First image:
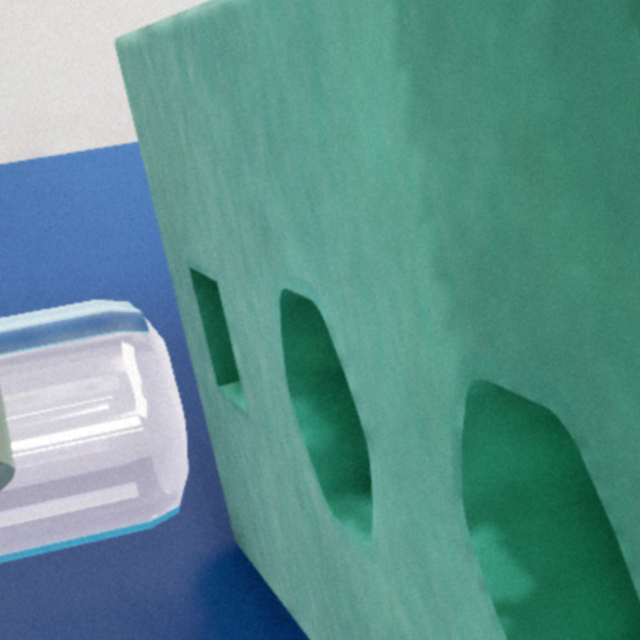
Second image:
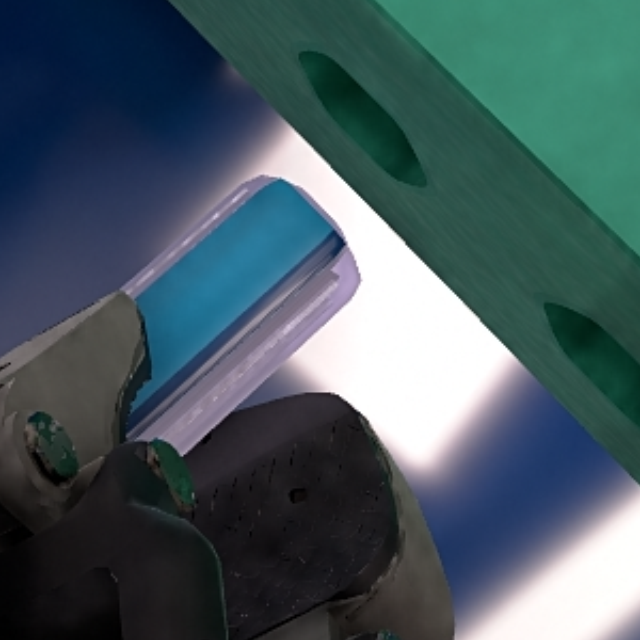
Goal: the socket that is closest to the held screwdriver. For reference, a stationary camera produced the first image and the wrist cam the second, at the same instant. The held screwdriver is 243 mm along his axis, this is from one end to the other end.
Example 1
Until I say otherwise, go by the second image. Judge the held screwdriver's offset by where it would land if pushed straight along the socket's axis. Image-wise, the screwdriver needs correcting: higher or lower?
Higher
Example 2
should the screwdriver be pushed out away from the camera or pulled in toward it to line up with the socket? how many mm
pushed out away from the camera, 9.8 mm
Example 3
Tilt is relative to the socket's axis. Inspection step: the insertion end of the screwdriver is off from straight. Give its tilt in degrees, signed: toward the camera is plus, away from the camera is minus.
-4.3°
